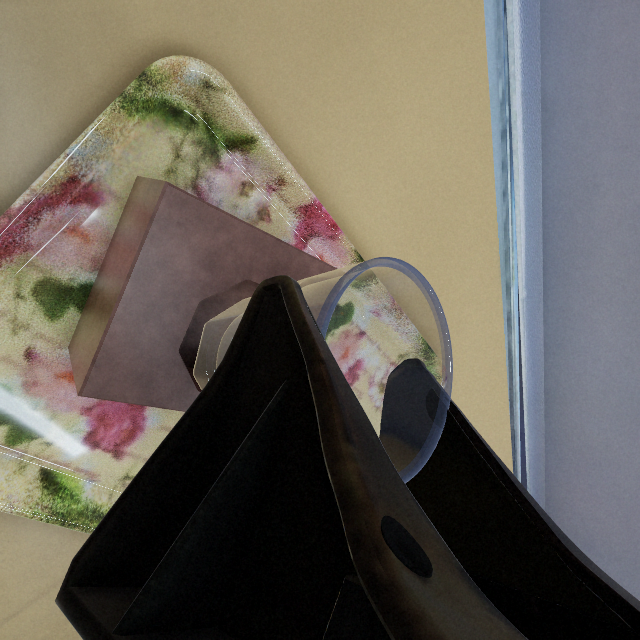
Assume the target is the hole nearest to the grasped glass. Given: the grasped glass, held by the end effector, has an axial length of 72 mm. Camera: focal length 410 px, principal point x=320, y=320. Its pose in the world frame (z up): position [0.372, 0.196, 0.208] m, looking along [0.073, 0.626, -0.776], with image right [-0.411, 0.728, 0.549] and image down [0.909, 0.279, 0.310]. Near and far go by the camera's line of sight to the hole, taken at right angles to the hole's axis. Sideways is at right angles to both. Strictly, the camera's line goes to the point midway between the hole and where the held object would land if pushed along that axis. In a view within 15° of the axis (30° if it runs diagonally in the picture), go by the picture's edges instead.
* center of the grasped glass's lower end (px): x=247, y=361
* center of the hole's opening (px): x=244, y=342
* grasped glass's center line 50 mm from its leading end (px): x=338, y=367
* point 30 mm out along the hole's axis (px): x=276, y=370
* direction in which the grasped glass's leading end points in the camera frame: [-0.70, 0.03, 0.71]
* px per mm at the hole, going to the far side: 1.9
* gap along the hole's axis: 15 mm
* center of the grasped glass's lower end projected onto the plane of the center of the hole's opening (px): x=232, y=347

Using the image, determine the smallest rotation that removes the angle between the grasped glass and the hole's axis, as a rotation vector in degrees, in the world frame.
[3, 22, 0]

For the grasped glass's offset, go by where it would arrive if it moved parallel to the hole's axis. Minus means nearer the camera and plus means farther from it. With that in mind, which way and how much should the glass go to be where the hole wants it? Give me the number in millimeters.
+3 mm

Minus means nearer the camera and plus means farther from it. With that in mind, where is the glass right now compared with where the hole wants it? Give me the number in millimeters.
-3 mm

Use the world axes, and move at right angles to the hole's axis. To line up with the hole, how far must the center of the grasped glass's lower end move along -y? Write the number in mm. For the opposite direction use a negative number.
-4

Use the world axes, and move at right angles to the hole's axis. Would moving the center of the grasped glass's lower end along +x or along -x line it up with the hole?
-x

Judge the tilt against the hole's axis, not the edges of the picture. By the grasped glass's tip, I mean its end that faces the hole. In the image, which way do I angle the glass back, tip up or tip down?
Tip up

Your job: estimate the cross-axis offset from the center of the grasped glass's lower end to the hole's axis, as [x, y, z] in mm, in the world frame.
[-3.5, 4.3, 0.0]

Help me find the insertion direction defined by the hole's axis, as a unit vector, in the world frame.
[0.00, 0.00, -1.00]

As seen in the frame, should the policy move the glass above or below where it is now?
Above
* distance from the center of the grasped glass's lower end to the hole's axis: 5 mm
